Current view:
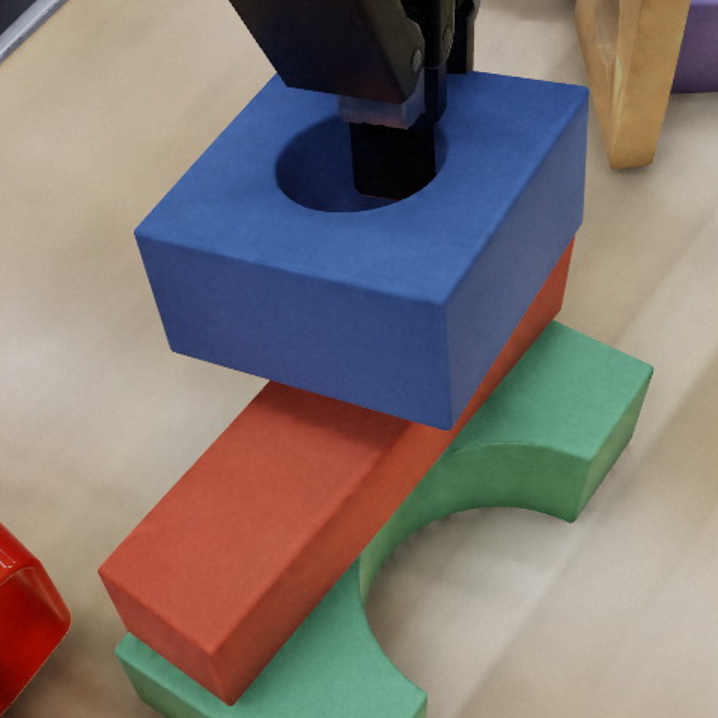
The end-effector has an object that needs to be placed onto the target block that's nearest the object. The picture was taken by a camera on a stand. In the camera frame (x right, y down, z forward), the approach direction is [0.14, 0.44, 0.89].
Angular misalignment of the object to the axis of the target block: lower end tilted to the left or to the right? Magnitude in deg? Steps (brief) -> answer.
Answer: Lower end at (376, 287)
30 mm back along its center line: (364, 183)
If it were straight, that would be at (374, 200)
The difference has a component of 9.3 px to the left
At about 4.53 px/mm, that's 9.3 / 4.53 = 2.1 mm
Its top leans asin(2.1 / 30) = 4° that way, so its lower end points to the right
Answer: Right, 4 degrees

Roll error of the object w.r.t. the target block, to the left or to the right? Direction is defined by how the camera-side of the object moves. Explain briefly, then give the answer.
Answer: Across its lower end, its midline runs from (246, 256) to (521, 322)
Matched to the target block, that would run from (260, 242) to (508, 339)
So it's rolled about 9° to the right
Answer: Right

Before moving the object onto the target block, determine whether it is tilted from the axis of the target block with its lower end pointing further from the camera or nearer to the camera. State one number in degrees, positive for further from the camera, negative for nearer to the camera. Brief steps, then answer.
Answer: Lower end at (376, 287)
30 mm back along its center line: (364, 183)
If it were straight, that would be at (374, 200)
The difference has a component of 19.3 px further from the camera
At about 3.4 px/mm, that's 19.3 / 3.4 = 5.7 mm
Its top leans asin(5.7 / 30) = 11° that way, so its lower end points nearer to the camera
Answer: -11

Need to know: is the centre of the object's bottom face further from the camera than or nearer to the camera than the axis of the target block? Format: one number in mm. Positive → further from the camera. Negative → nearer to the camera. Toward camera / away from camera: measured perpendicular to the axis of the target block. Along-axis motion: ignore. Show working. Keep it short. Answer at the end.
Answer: Lower end at (376, 287), target block at (349, 385)
Gap along the axis ≈ 11.4 mm
Pushed straight on, it lands at (376, 316)
Its miss has a component of 67.4 px further from the camera
Scale that way ≈ 3.28 px/mm
Offset = 67.4 / 3.28 = 20.5 mm
Answer: +20.5
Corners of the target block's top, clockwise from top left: (461, 161), (583, 218), (215, 656), (94, 568)
